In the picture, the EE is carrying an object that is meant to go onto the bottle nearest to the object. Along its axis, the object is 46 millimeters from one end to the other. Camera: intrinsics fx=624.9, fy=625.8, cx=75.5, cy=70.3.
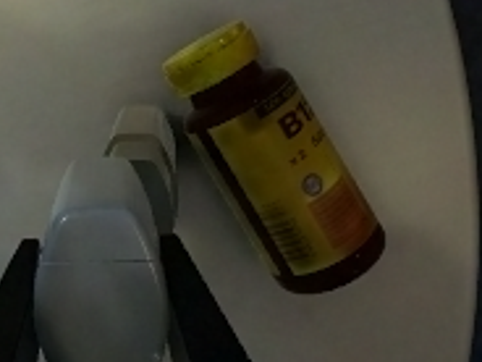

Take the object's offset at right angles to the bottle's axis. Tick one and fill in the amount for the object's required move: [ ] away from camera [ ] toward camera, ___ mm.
Away from camera, 1 mm

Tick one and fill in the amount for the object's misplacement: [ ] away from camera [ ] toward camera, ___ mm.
Toward camera, 1 mm

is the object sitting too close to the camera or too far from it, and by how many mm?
too close to the camera, 1 mm

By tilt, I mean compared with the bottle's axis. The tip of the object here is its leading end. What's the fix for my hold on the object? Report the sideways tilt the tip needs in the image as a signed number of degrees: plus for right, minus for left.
4°

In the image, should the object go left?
No

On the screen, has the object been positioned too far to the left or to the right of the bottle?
It has been positioned too far to the left.
